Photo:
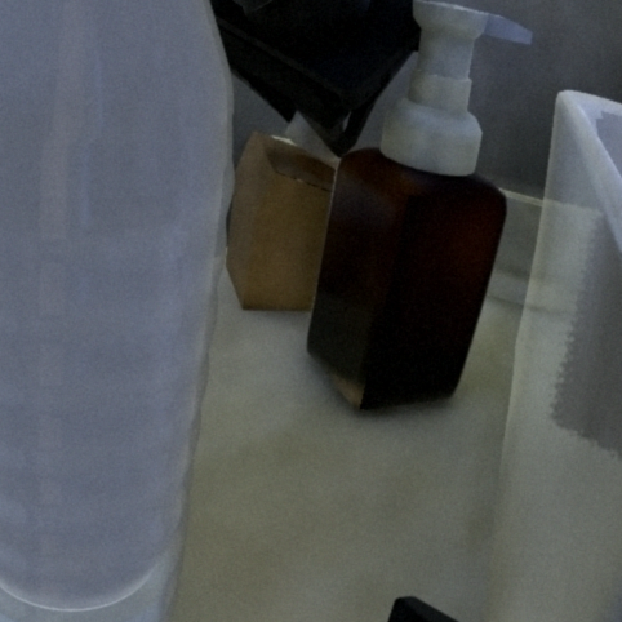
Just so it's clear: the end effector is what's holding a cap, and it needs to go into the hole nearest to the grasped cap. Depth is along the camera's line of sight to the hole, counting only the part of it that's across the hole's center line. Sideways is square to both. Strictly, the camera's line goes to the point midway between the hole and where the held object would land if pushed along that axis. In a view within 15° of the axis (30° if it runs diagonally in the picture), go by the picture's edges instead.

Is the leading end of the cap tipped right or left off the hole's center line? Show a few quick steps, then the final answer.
Leading end at (309, 147)
10 mm back along its center line: (318, 131)
If it were straight, that would be at (317, 131)
The difference has a component of 1.0 px right
At about 1.87 px/mm, that's 1.0 / 1.87 = 0.5 mm
Its rear end leans asin(0.5 / 10) = 3° that way, so its leading end points left
Answer: left
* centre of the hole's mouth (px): (321, 170)
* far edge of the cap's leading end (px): (311, 143)
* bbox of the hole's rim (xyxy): [292, 154, 349, 187]
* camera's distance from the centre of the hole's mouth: 41.1 cm
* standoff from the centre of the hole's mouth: 6.4 mm
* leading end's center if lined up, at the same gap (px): (326, 159)
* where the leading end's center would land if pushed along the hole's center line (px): (304, 157)
